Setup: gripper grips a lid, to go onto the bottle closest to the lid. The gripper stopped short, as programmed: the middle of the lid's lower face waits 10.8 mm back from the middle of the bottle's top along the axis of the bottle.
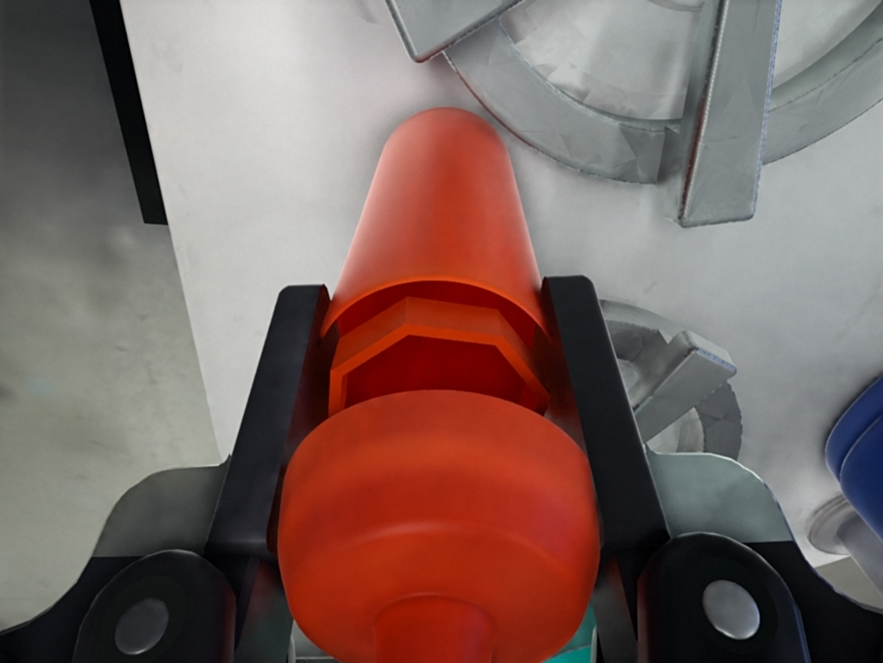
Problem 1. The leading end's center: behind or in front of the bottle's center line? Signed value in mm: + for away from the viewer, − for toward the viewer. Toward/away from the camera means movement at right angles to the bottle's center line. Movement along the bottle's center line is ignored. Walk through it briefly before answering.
Leading end at (439, 506), bottle at (436, 417)
Gap along the axis ≈ 10.8 mm
Pushed straight on, it lands at (438, 437)
Its miss has a component of 20.0 px away from the viewer
Scale that way ≈ 5.6 px/mm
Offset = 20.0 / 5.6 = 3.6 mm
Answer: 3.6
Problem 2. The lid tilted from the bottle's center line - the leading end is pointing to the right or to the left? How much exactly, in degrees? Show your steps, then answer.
Leading end at (439, 506)
10 mm back along its center line: (438, 589)
If it were straight, that would be at (441, 590)
The difference has a component of 2.4 px to the left
At about 10.13 px/mm, that's 2.4 / 10.13 = 0.2 mm
Its rear end leans asin(0.2 / 10) = 1° that way, so its leading end points to the right
Answer: 1 deg right
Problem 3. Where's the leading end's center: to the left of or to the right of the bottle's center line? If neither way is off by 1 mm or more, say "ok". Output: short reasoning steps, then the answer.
Leading end at (439, 506), bottle at (436, 417)
Gap along the axis ≈ 10.8 mm
Pushed straight on, it lands at (438, 437)
Its miss has a component of 2.2 px to the right
Scale that way ≈ 7.65 px/mm
Offset = 2.2 / 7.65 = 0.3 mm
Answer: ok
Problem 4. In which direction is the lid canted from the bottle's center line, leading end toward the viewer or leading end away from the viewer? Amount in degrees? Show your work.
If it were straight, the lid would be seen about 52° from end-on
It's seen about 51° from end-on
Its rear end leans 52 - 51 = 1° toward the viewer, so its leading end points away from the viewer
Answer: 1 deg away
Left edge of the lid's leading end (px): (286, 505)
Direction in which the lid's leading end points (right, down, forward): [0.01, -0.53, 0.85]
